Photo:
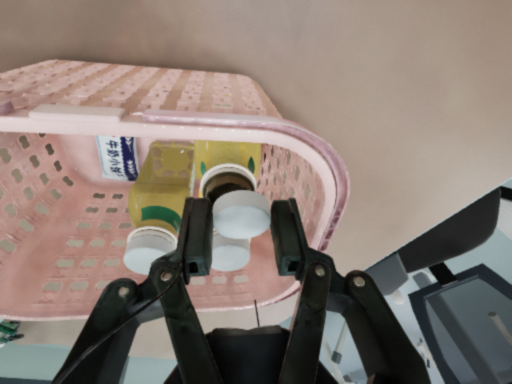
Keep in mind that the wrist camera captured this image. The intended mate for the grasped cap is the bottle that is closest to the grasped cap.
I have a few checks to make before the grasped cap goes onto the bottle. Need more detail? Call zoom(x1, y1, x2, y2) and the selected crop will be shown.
zoom(190, 130, 320, 260)
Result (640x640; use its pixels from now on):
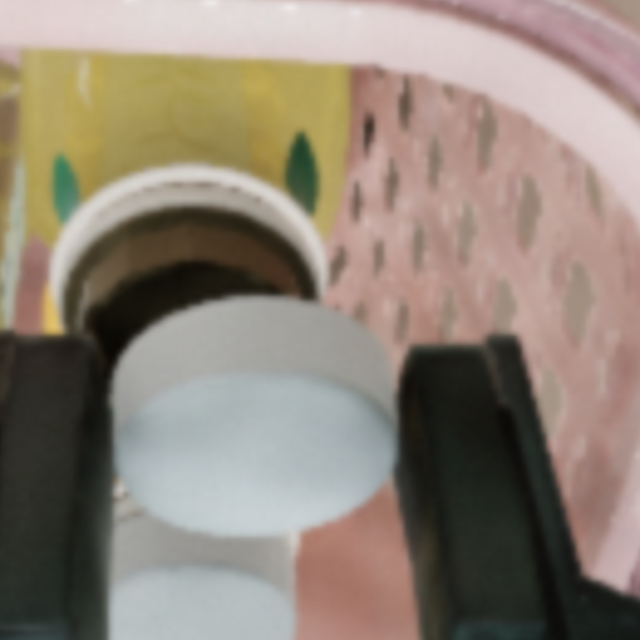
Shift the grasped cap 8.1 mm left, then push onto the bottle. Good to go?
No. Tilt the grasped cap's back end 8.8° towards the camera, pivoting on its leading end. Then make that move, and slide it straight on.
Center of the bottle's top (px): x=193, y=351
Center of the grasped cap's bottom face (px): x=253, y=388
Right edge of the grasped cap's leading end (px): x=393, y=381
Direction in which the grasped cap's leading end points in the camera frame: [-0.08, -0.75, 0.66]
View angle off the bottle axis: 41.7°
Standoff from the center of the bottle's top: 8.5 mm
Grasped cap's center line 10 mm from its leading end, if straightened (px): x=258, y=440
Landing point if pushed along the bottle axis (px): x=250, y=347
